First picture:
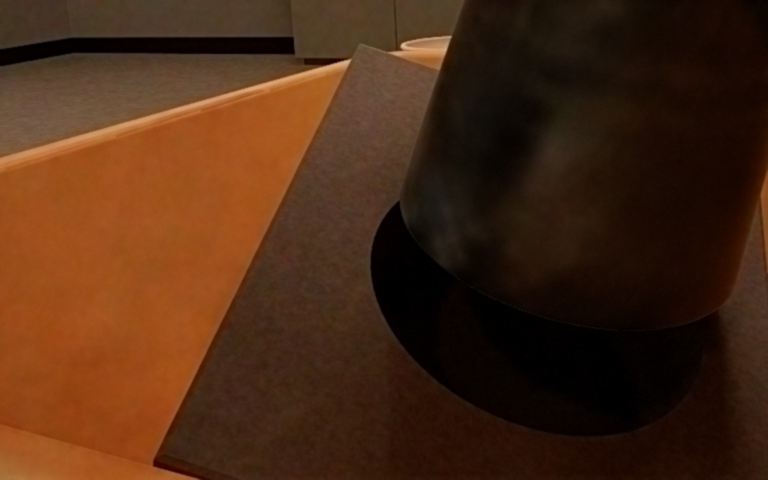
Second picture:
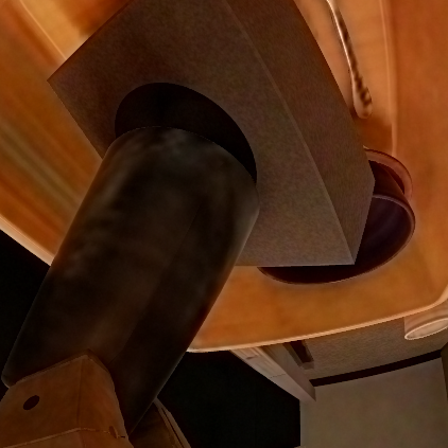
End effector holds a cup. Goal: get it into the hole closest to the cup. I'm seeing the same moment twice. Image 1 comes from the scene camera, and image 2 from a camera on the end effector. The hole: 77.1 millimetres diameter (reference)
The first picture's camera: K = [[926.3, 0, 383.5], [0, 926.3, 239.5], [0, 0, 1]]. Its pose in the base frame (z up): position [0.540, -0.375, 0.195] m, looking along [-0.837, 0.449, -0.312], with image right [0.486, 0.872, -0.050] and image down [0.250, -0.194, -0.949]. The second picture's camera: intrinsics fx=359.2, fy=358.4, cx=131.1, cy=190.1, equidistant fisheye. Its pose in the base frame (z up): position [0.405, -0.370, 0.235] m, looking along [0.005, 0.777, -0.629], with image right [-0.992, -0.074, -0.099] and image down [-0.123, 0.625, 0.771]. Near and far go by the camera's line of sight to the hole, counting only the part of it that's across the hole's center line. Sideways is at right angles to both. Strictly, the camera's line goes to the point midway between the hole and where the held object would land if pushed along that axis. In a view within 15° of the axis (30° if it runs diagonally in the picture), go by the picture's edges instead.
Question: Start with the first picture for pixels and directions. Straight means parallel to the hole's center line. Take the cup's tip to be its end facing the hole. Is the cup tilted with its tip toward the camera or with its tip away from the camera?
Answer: It's tilted 9.2° with its tip toward the camera.

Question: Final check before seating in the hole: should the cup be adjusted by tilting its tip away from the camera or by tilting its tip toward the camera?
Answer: It should be adjusted by tilting its tip 9.2° away from the camera.

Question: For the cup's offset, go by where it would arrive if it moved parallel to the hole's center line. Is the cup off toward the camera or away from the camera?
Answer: away from the camera

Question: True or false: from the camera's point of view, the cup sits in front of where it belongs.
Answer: False

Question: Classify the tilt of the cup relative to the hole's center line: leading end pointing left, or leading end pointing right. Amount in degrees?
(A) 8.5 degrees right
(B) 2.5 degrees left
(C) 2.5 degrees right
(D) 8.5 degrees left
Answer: A

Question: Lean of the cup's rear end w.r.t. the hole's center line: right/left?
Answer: Left
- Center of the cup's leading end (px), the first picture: (565, 225)
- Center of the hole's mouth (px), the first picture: (538, 288)
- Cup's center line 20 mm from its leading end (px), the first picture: (589, 147)
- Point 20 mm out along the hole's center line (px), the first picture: (570, 227)
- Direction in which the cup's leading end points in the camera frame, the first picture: [-0.14, 0.82, 0.55]
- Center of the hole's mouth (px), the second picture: (179, 157)
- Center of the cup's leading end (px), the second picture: (178, 191)
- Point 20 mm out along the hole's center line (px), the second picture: (155, 182)
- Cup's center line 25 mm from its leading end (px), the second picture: (157, 233)
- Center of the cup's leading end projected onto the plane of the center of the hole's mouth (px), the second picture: (189, 178)
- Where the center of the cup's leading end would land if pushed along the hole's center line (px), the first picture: (550, 255)

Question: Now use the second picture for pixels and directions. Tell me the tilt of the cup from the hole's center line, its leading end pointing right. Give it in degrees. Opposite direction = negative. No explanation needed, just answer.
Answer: -12.4

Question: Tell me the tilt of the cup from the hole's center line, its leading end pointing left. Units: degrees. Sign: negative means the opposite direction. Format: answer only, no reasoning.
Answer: 12.4
